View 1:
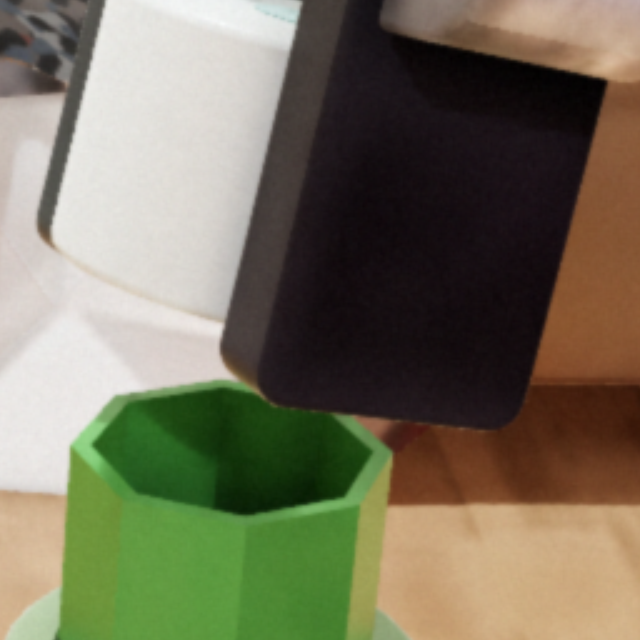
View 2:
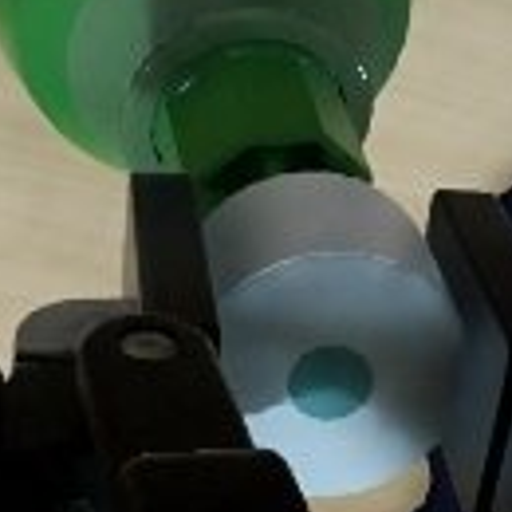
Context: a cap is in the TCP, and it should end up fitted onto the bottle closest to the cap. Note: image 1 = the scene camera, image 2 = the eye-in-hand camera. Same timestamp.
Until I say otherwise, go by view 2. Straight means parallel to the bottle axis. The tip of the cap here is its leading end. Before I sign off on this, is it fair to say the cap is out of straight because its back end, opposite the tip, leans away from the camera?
No
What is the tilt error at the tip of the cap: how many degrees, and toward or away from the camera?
14° away from the camera
